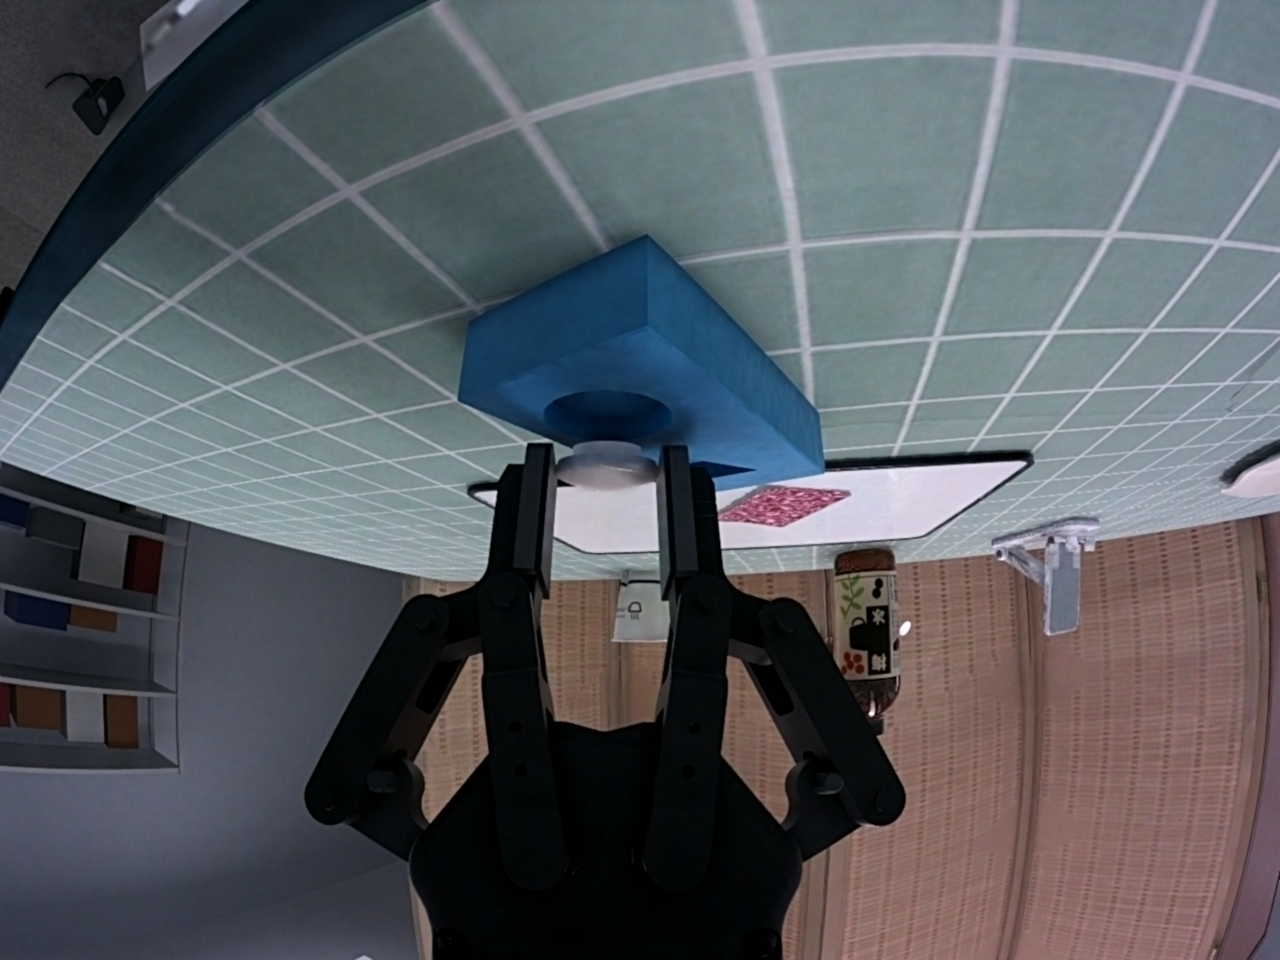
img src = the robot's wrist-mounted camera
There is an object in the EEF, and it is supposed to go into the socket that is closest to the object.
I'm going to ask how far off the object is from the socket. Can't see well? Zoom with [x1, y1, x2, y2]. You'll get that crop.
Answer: [470, 330, 710, 570]
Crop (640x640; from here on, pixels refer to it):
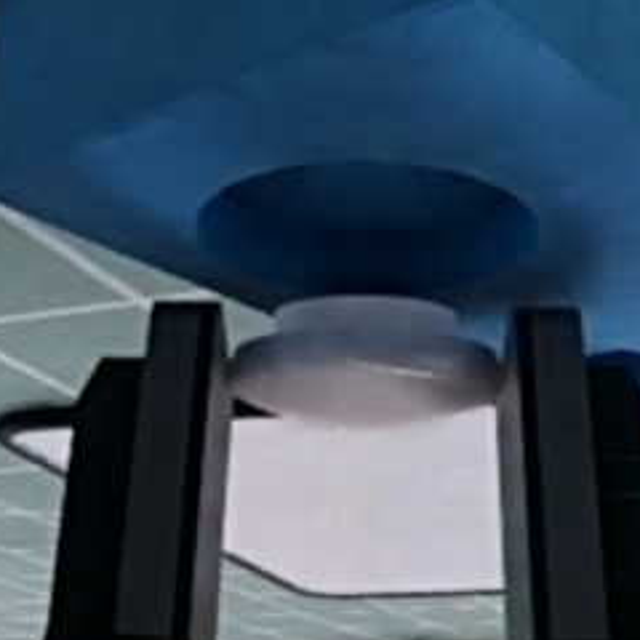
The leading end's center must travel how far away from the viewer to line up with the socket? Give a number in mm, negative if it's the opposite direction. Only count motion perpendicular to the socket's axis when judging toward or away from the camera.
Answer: -16.6
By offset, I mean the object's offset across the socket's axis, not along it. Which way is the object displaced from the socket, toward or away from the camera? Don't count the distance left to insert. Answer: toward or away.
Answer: away
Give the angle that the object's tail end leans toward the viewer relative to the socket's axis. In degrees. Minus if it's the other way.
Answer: -7.5
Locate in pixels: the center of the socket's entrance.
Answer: (367, 234)
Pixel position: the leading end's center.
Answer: (365, 316)
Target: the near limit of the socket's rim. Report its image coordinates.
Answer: (369, 161)
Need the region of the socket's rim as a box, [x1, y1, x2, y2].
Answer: [195, 161, 540, 294]
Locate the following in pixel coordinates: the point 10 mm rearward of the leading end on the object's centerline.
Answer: (364, 409)
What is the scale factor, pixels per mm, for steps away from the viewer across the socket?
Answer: 4.0
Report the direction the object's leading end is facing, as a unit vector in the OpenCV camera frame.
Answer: [0.00, -0.99, 0.15]
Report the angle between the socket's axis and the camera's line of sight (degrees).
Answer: 67.5
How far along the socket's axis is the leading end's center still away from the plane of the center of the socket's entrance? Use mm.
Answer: 2.4 mm
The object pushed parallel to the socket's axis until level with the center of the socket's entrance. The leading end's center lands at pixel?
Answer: (366, 294)
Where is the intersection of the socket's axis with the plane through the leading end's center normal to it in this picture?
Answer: (366, 257)
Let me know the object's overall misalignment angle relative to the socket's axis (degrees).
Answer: 7.5
